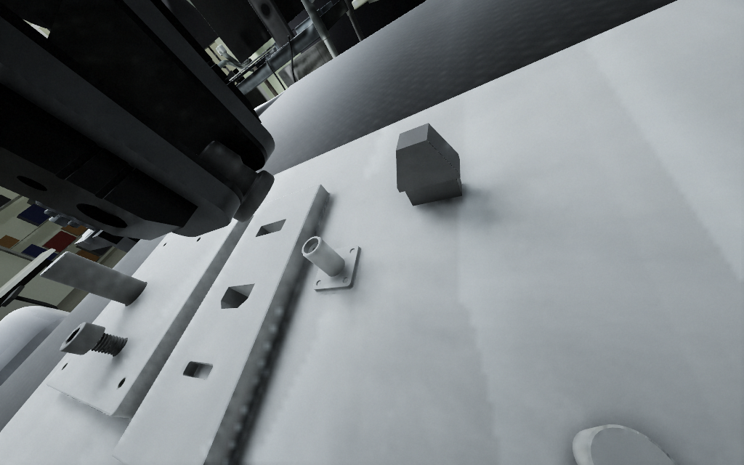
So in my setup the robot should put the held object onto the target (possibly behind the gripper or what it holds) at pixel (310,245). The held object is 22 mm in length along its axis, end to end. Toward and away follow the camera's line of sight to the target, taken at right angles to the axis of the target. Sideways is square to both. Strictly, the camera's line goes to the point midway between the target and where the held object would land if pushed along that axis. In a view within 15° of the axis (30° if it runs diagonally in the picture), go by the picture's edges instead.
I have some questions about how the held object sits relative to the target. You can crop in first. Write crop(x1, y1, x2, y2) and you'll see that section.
crop(220, 130, 380, 290)
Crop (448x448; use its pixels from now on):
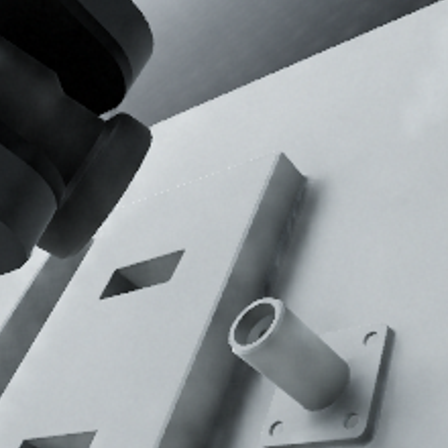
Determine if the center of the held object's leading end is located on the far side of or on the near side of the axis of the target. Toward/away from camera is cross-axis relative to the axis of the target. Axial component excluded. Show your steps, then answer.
Leading end at [110, 195], target at [254, 323]
Gap along the axis ≈ 23.7 mm
Pushed straight on, it lands at [267, 331]
Its miss has a component of 15.3 px to the near side
Scale that way ≈ 4.72 px/mm
Offset = 15.3 / 4.72 = 3.2 mm
=> near side
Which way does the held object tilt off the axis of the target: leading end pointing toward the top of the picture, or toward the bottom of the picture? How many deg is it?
11° up
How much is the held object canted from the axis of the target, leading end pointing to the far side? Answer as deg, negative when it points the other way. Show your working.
If it were straight, the held object would be seen about 72° from end-on
It's seen about 83° from end-on
Its back end leans 83 - 72 = 11° to the far side, so its leading end points to the near side
=> -11
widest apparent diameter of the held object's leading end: 157 px
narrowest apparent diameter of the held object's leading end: 20 px
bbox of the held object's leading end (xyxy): [65, 131, 155, 262]
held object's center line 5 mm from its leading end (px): [58, 164]
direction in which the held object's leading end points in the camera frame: [0.69, 0.49, 0.53]
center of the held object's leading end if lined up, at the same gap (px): [99, 190]
